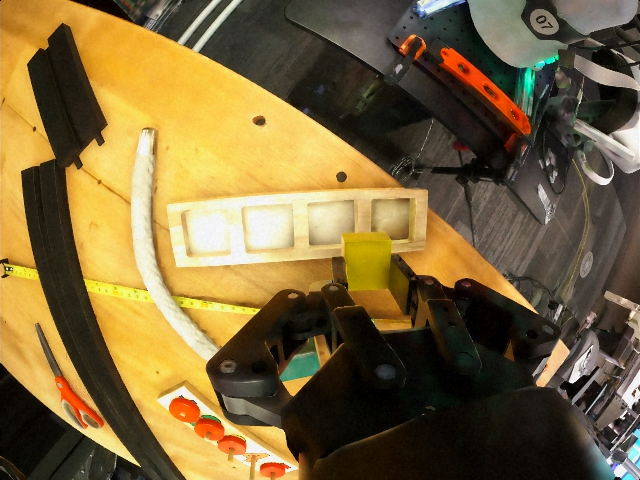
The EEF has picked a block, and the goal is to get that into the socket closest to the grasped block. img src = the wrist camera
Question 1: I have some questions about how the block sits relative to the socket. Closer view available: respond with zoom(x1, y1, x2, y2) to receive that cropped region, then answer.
zoom(280, 190, 410, 320)
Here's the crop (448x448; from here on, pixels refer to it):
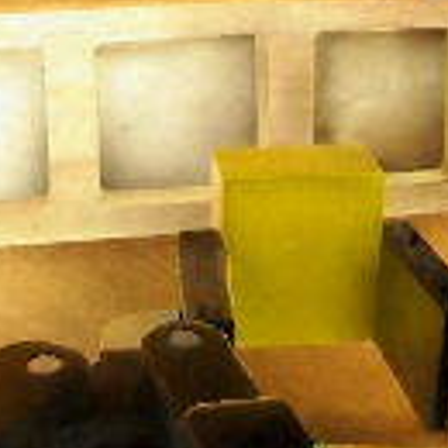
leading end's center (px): [285, 228]
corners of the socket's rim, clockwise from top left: [92, 42], [266, 33], [268, 195], [101, 208]
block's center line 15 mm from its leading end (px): [301, 260]
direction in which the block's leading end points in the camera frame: [-0.04, -0.32, 0.95]
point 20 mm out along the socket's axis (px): [199, 140]
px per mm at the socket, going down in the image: 4.3
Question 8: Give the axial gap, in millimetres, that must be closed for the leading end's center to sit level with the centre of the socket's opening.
Can't tell exactly when looking along the axis: about 35 to 58 mm. A look from the side would settle it.
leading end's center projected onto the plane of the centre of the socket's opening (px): [233, 169]
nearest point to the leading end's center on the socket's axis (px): [224, 169]
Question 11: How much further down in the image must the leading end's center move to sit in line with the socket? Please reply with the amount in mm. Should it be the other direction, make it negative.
-11.6
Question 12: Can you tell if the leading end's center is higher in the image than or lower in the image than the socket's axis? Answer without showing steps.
lower
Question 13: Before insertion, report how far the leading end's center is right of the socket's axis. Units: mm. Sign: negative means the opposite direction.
12.0
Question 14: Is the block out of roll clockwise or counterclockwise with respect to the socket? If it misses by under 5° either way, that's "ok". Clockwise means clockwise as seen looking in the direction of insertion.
ok
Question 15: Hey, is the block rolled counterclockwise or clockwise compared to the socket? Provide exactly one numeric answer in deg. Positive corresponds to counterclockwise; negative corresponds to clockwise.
-1
